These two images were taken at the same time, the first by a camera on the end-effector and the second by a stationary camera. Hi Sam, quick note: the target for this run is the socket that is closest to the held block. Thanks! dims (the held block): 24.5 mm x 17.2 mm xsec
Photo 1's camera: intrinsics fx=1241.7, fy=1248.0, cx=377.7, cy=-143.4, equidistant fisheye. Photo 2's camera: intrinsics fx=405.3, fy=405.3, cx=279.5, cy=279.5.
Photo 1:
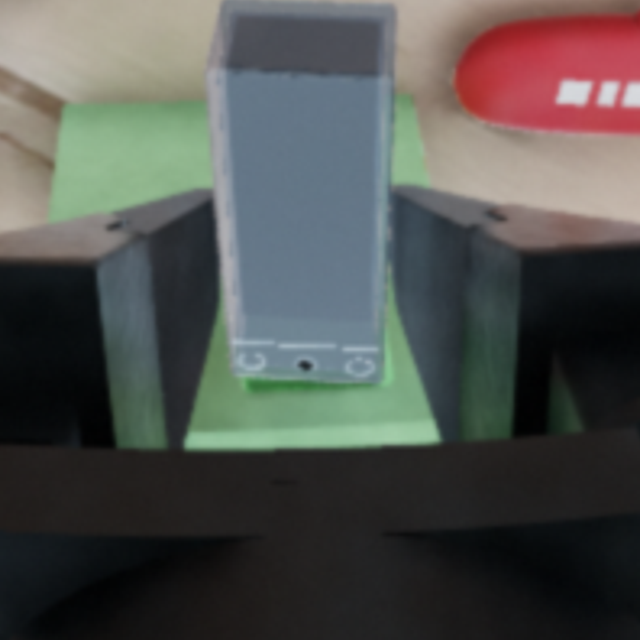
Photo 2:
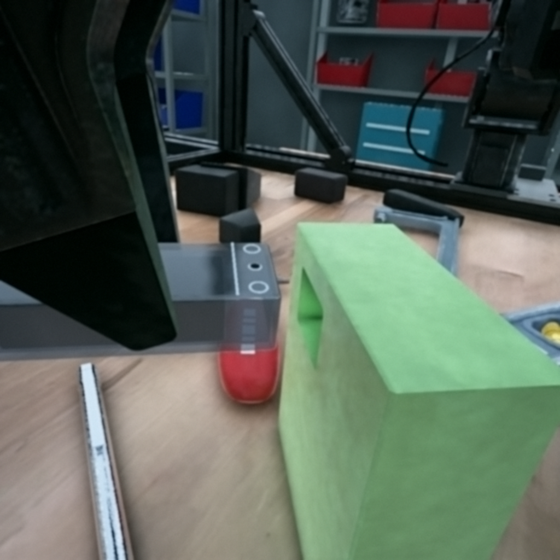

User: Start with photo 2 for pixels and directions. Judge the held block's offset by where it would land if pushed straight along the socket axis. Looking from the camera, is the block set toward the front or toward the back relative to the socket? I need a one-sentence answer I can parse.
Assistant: It is set toward the front.
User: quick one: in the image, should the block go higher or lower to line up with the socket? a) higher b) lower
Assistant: b
